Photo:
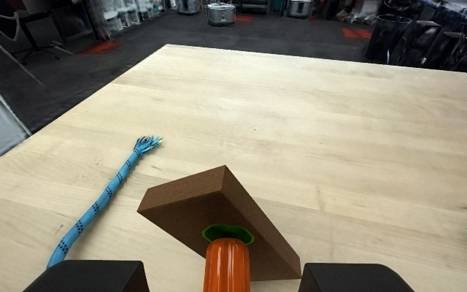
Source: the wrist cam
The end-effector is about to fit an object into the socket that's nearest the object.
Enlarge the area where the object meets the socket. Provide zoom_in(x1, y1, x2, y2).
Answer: zoom_in(190, 192, 290, 292)
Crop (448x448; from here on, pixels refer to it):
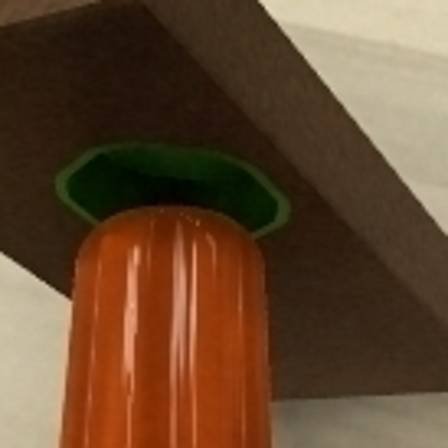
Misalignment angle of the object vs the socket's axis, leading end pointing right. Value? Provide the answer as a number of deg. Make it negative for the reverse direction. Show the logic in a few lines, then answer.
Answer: Leading end at (171, 229)
20 mm back along its center line: (167, 370)
If it were straight, that would be at (154, 369)
The difference has a component of 13.3 px right
At about 6.89 px/mm, that's 13.3 / 6.89 = 1.9 mm
Its rear end leans asin(1.9 / 20) = 5° that way, so its leading end points left
So: -5
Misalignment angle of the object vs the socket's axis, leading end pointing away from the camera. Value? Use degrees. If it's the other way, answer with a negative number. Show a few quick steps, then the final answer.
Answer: If it were straight, the object would be seen about 68° from end-on
It's seen about 69° from end-on
Its rear end leans 69 - 68 = 1° away from the camera, so its leading end points towards the camera
So: -1
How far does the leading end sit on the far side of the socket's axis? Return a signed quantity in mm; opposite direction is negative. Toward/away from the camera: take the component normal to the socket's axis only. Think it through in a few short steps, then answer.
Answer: Leading end at (171, 229), socket at (171, 199)
Gap along the axis ≈ 3.2 mm
Pushed straight in, it lands at (173, 210)
Its miss has a component of 9.8 px away from the camera
Scale that way ≈ 2.71 px/mm
Offset = 9.8 / 2.71 = 3.6 mm
So: +3.6
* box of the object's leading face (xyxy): [93, 197, 248, 258]
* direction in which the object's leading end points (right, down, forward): [0.01, -0.69, 0.72]
